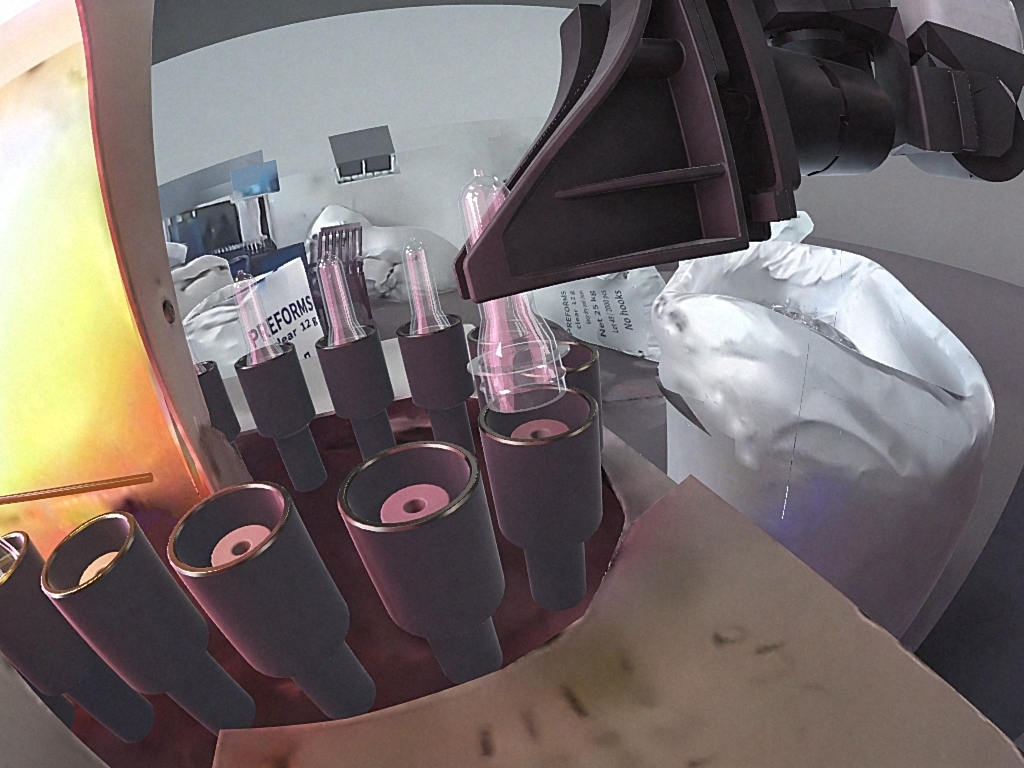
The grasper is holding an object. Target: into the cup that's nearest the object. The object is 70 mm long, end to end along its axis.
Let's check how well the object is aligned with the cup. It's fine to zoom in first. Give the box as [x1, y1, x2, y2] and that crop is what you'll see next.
[290, 0, 790, 500]
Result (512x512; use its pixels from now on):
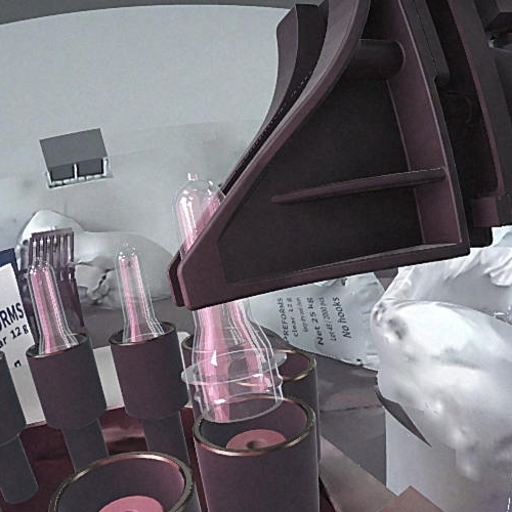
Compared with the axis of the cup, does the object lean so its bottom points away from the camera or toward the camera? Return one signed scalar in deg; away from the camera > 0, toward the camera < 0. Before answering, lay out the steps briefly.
If it were straight, the object would be seen about 64° from end-on
It's seen about 71° from end-on
Its back end leans 71 - 64 = 7° away from the camera, so its bottom points toward the camera
=> -7
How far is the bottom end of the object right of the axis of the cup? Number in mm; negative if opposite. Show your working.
Bottom at (242, 405), cup at (253, 419)
Gap along the axis ≈ 6.4 mm
Pushed straight in, it lands at (244, 424)
Its miss has a component of 9.1 px left
Scale that way ≈ 3.21 px/mm
Offset = 9.1 / 3.21 = 2.8 mm
=> -2.8
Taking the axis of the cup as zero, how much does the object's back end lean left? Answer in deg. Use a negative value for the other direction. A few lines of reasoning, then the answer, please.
Bottom at (242, 405)
50 mm back along its center line: (207, 241)
If it were straight, that would be at (218, 239)
The difference has a component of 12.4 px left
At about 3.63 px/mm, that's 12.4 / 3.63 = 3.4 mm
Its back end leans asin(3.4 / 50) = 4° that way, so its bottom points right
=> 4
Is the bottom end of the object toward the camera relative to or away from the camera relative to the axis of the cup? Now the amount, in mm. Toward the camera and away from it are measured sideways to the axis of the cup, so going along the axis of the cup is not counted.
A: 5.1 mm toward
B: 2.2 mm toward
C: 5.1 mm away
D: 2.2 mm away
B
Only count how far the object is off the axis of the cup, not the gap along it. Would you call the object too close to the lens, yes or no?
Yes
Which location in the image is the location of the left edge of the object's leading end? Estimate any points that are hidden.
(201, 413)
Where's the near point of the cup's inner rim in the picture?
(257, 447)
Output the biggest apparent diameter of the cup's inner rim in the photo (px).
108 px
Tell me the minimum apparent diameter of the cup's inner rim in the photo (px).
51 px
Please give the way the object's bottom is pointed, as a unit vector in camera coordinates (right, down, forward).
[0.20, 0.93, 0.30]
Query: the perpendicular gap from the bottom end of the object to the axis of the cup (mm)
3.6 mm
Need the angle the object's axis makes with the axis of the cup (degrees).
8 degrees
